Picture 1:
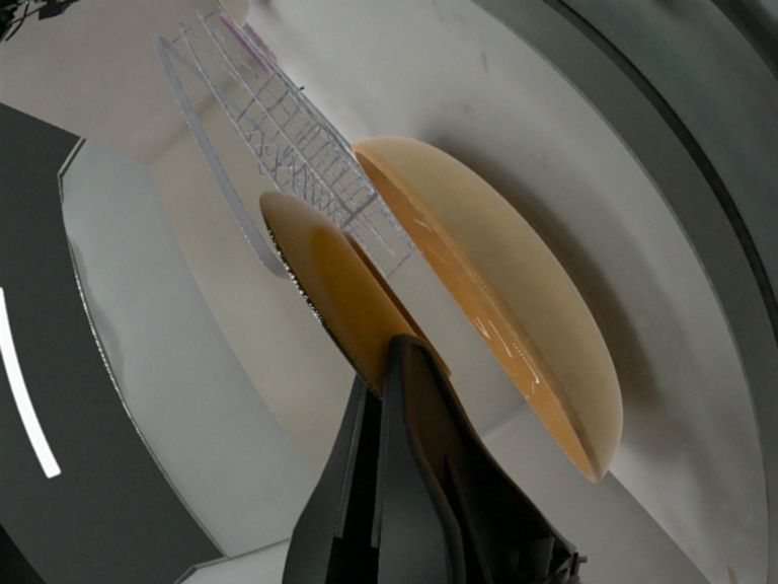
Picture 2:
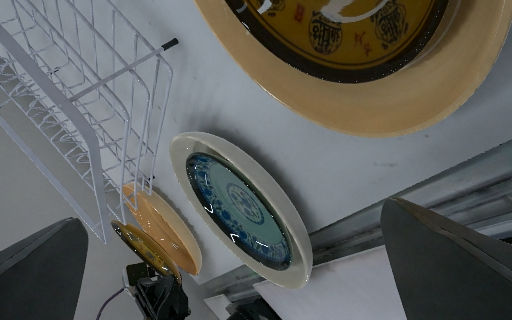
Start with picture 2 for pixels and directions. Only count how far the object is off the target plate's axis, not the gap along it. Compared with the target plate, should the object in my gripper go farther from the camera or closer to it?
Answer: It should go farther from the camera.
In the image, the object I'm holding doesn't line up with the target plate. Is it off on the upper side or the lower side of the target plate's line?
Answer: lower
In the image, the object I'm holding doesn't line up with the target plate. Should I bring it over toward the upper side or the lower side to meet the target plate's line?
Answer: upper
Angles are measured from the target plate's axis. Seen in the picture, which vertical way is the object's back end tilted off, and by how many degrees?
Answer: Down, 7°
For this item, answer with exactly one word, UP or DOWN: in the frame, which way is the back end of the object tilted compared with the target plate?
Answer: DOWN
